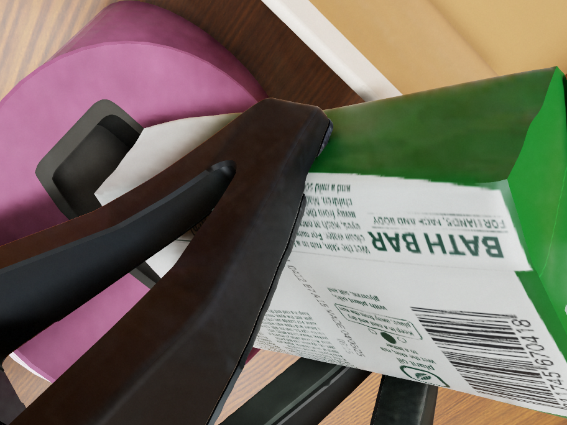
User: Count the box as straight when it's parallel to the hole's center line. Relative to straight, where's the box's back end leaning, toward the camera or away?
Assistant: It's leaning away from the camera.
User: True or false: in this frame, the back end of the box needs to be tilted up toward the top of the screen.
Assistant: True
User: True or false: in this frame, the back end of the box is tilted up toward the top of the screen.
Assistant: False
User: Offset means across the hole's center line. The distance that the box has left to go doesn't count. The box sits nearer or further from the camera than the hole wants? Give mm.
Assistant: Nearer, 4.0 mm.
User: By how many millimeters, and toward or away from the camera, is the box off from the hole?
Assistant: 4.0 mm toward the camera.
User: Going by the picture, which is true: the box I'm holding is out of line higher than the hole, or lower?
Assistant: lower
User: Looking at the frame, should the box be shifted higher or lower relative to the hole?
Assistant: Higher
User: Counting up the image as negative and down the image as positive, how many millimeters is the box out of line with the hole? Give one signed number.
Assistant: +7.2 mm
